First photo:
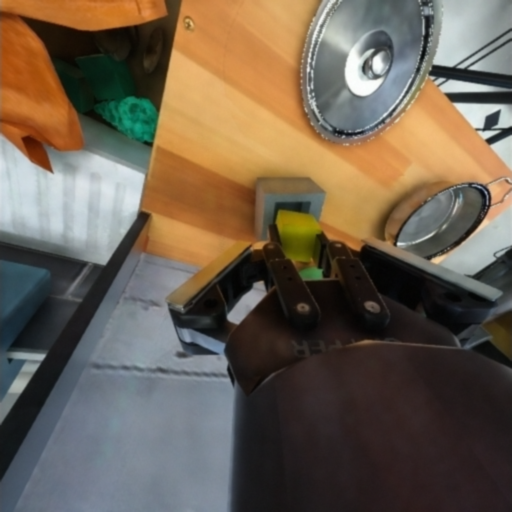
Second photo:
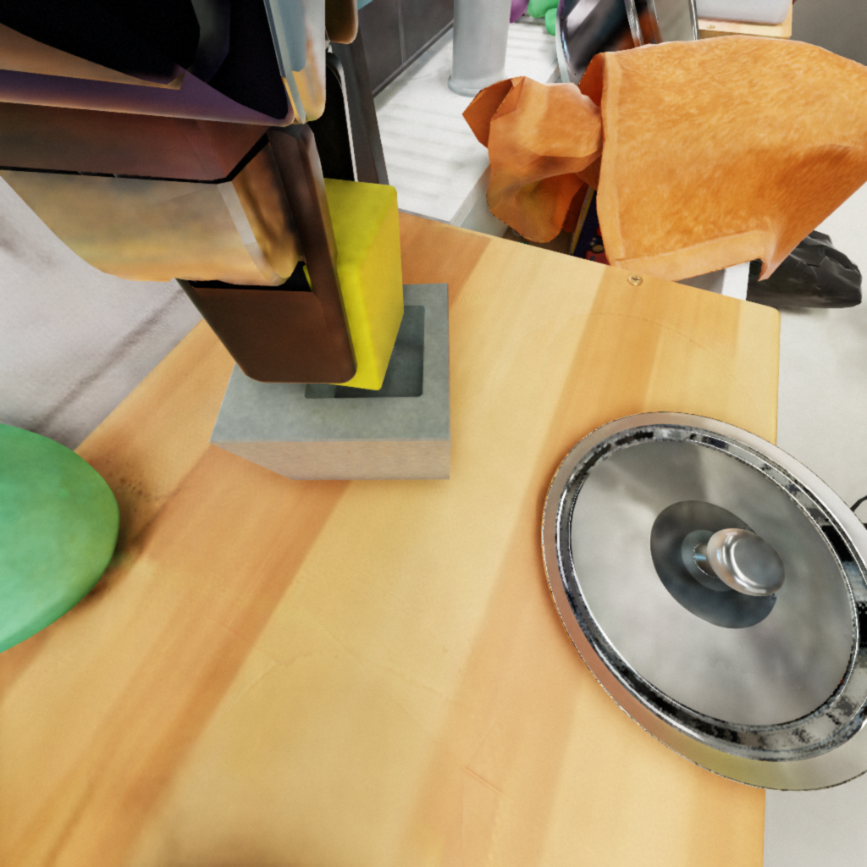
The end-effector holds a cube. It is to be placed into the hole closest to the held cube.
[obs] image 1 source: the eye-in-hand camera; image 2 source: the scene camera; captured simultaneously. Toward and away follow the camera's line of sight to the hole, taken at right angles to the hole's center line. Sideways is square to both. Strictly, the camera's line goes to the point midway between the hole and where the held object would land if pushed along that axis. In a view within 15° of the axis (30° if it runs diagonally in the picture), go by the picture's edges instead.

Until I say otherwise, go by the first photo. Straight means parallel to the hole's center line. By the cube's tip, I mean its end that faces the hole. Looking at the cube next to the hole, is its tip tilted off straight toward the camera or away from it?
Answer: Its tip is tilted off away from the camera.
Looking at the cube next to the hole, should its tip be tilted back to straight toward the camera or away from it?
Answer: Its tip should be tilted back toward the camera.
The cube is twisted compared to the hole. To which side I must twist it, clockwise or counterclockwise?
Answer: Counterclockwise
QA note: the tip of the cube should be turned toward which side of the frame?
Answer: Left
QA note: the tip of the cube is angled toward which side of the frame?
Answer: Right
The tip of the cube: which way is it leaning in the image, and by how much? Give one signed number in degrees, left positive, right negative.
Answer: -4°
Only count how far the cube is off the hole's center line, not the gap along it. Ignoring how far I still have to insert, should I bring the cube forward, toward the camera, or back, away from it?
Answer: I should bring it forward.
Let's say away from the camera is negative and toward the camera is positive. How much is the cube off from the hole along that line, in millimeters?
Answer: -5.8 mm
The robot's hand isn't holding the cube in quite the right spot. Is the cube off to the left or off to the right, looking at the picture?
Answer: It's off to the left.
